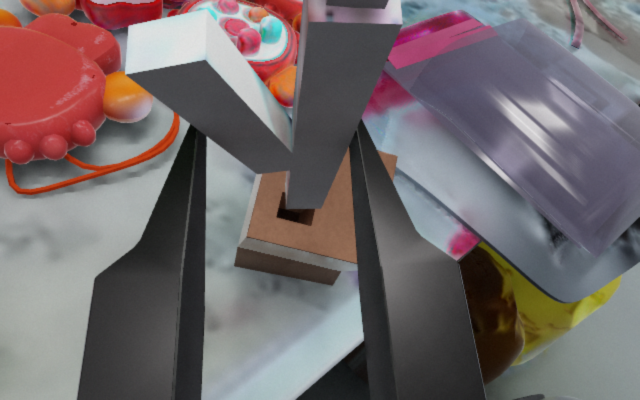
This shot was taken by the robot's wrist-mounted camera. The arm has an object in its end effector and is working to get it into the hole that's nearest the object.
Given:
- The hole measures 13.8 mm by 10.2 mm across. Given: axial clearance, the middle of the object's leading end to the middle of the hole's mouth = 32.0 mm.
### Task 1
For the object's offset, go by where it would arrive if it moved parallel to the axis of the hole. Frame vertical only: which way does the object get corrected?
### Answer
Toward the top

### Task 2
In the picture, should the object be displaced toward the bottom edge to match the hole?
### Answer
No

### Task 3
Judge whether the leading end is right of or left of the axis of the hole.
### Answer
Left

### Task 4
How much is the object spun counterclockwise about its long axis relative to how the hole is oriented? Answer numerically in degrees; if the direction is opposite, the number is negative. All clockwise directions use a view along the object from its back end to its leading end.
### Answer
13.9
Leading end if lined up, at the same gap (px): (316, 193)

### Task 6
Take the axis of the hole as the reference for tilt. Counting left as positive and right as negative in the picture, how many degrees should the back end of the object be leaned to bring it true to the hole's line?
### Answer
-6.8°

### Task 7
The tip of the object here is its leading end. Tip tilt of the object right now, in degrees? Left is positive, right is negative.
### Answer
-6.8°
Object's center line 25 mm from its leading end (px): (311, 171)

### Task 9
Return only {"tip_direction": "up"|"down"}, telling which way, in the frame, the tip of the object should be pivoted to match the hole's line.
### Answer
{"tip_direction": "up"}

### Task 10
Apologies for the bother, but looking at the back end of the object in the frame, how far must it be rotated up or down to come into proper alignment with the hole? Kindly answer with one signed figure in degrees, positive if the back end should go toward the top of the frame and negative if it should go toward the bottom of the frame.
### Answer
-4.6°
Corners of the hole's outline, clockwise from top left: (282, 191), (316, 200), (311, 226), (276, 217)
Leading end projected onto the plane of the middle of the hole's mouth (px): (286, 211)
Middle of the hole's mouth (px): (296, 208)
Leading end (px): (303, 196)

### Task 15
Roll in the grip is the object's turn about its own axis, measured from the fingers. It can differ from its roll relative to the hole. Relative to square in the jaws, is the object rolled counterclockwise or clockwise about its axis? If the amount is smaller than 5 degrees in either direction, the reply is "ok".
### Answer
ok
